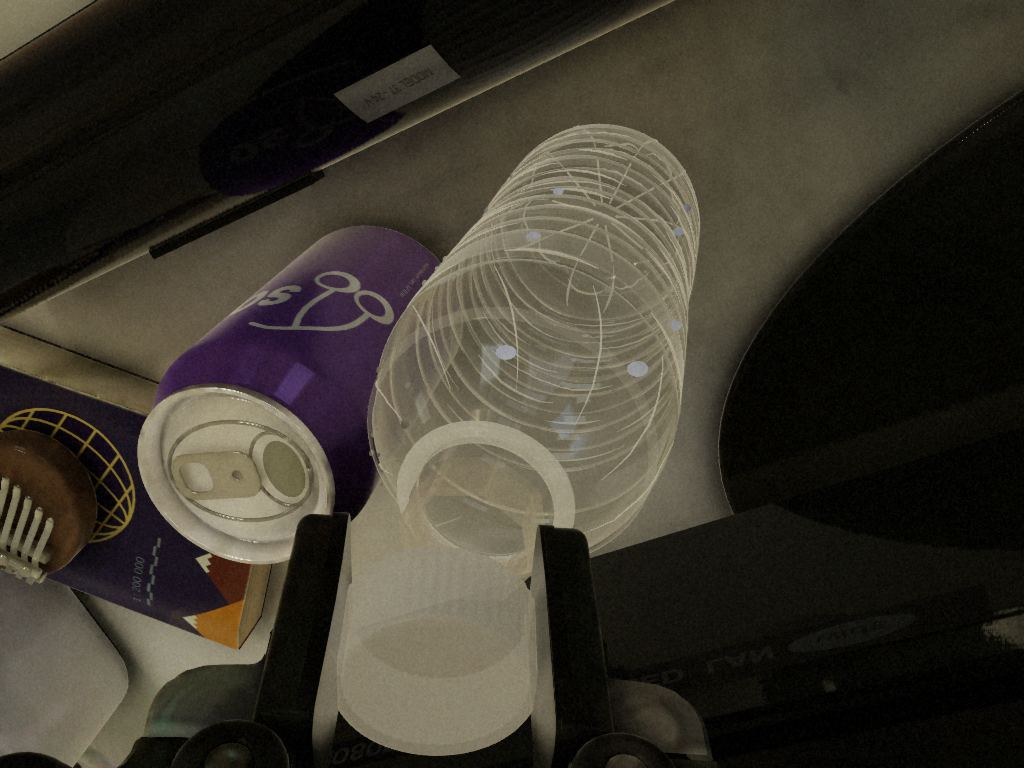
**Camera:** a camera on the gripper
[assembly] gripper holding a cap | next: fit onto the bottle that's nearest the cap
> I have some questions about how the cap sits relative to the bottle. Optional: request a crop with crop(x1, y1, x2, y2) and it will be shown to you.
crop(200, 340, 600, 740)
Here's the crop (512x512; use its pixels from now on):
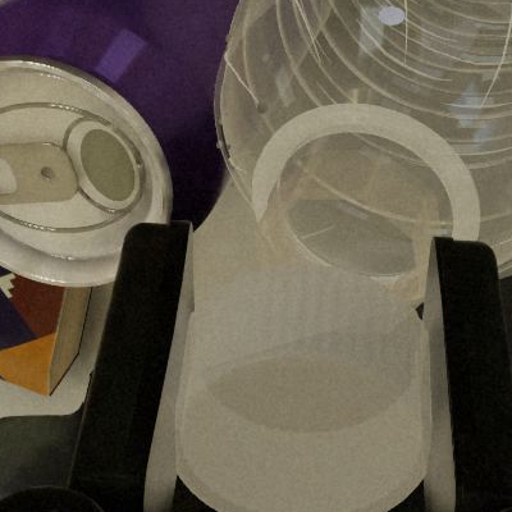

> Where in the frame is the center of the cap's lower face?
[306, 357]

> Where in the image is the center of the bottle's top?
[342, 264]

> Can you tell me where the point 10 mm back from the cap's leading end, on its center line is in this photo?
[302, 426]

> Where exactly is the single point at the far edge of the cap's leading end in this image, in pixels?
[272, 438]

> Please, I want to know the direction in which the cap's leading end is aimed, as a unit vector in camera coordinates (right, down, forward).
[-0.02, -0.54, 0.84]

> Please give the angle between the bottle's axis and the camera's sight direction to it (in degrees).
39.1 degrees

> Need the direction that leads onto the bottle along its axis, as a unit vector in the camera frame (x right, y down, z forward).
[0.20, -0.45, 0.87]

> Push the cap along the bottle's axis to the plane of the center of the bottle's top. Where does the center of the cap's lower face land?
[344, 264]

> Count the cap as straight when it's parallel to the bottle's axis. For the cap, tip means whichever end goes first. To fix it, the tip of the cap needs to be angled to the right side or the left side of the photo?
It needs to be angled to the right side.

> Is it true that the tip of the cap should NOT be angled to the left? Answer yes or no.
yes

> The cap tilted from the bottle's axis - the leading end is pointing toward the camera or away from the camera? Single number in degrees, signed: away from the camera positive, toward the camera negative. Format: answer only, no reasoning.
-1.3
